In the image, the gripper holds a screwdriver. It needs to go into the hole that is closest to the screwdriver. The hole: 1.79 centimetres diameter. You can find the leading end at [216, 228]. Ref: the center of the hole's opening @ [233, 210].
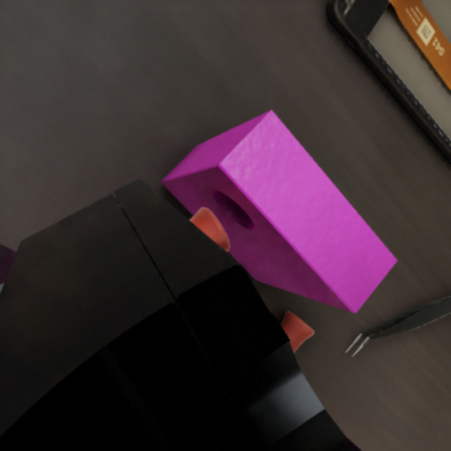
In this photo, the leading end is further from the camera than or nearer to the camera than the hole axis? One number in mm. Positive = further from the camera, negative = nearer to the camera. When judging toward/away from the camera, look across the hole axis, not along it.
3.5
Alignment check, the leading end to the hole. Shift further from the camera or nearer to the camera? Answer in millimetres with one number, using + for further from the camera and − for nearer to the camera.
-3.5
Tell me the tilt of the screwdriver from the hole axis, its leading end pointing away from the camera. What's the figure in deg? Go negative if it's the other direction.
2
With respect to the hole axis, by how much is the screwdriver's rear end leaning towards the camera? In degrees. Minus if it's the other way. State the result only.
2
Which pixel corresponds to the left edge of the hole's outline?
[212, 191]
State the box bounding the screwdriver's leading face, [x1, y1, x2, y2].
[203, 206, 231, 249]
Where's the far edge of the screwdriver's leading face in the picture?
[212, 232]
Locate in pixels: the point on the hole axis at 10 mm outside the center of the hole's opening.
[212, 233]
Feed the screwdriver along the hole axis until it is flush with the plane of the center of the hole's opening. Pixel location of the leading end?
[231, 212]
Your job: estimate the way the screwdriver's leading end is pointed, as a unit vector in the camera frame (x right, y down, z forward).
[0.83, -0.50, 0.24]
